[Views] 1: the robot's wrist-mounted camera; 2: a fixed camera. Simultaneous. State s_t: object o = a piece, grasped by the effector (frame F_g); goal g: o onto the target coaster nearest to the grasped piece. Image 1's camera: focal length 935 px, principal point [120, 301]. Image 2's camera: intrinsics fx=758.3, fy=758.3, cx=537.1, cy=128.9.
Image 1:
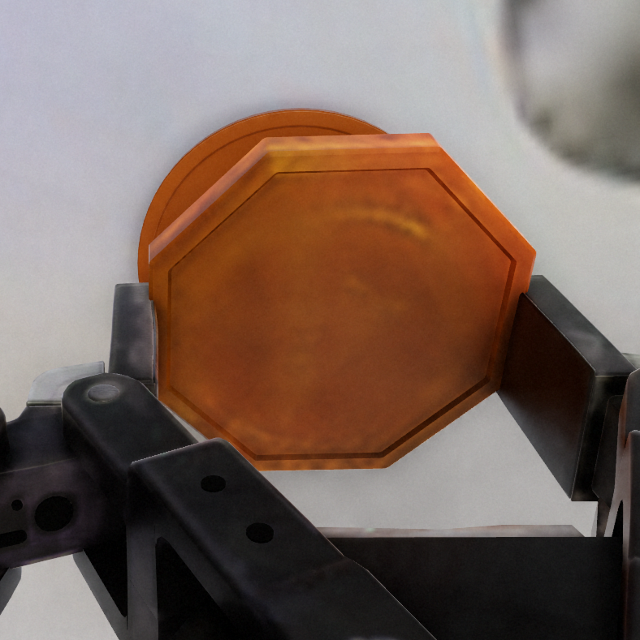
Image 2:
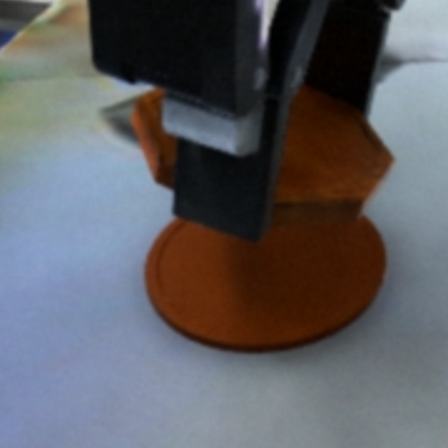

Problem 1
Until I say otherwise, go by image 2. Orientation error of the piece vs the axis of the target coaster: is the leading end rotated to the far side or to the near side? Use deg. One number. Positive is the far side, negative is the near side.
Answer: -1
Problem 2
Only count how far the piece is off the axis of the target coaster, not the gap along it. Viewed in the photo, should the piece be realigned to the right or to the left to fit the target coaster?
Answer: Right
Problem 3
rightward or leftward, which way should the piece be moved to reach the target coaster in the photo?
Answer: rightward
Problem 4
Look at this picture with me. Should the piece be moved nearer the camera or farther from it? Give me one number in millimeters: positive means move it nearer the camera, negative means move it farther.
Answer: +5.8 mm
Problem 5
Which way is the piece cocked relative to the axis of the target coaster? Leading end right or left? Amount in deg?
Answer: Left, 13°
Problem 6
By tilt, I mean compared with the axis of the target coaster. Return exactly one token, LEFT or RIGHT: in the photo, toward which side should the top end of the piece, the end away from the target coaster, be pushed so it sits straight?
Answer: LEFT
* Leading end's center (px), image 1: [326, 305]
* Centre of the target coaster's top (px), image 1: [293, 269]
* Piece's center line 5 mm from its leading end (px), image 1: [331, 320]
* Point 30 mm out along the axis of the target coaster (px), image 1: [299, 319]
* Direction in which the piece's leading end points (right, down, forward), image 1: [0.02, -0.51, 0.86]
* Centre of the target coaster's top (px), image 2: [272, 255]
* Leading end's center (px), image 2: [267, 151]
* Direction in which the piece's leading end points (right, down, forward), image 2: [-0.39, 0.82, 0.42]
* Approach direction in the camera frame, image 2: [-0.19, 0.83, 0.52]
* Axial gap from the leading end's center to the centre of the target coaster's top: 33.2 mm
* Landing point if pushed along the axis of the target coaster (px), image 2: [266, 242]
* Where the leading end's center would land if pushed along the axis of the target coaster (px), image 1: [316, 251]
